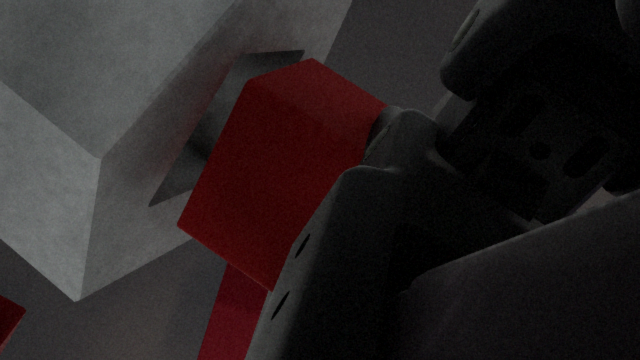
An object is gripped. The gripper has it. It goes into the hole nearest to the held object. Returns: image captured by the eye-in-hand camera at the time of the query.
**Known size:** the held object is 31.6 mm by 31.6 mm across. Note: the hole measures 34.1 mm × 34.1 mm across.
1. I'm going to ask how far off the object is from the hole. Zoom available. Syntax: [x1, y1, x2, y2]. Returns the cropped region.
[50, 0, 360, 310]
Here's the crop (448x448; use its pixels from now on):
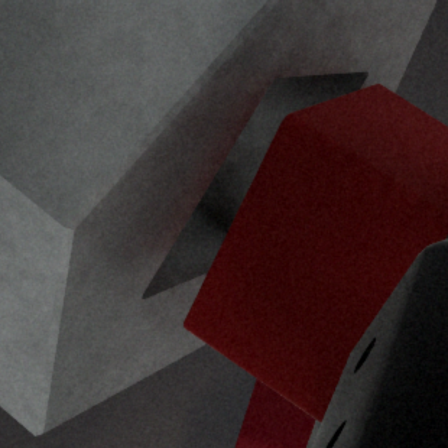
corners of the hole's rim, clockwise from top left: (274, 78), (371, 71), (254, 253), (138, 301)
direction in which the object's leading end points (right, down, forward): [-0.83, -0.54, 0.15]
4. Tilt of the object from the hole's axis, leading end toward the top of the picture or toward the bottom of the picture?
down
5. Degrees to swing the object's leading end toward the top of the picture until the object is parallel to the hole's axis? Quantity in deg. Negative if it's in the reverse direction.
4
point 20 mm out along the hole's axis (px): (377, 268)
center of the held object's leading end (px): (285, 198)
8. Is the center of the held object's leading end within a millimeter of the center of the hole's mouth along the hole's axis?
no
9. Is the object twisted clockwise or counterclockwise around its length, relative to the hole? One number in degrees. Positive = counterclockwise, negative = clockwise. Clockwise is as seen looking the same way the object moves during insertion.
5
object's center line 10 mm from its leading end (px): (347, 239)
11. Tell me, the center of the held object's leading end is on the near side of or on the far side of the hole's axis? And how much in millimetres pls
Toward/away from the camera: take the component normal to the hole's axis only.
4.1 mm to the near side
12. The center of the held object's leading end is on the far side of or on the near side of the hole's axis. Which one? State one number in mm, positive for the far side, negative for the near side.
-4.1
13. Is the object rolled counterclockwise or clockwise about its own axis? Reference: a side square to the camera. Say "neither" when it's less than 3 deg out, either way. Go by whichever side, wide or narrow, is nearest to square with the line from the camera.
counterclockwise
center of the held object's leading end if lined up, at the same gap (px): (292, 201)
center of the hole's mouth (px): (262, 178)
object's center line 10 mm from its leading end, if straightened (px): (344, 244)
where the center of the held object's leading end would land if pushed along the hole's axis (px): (254, 174)
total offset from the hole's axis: 4.1 mm
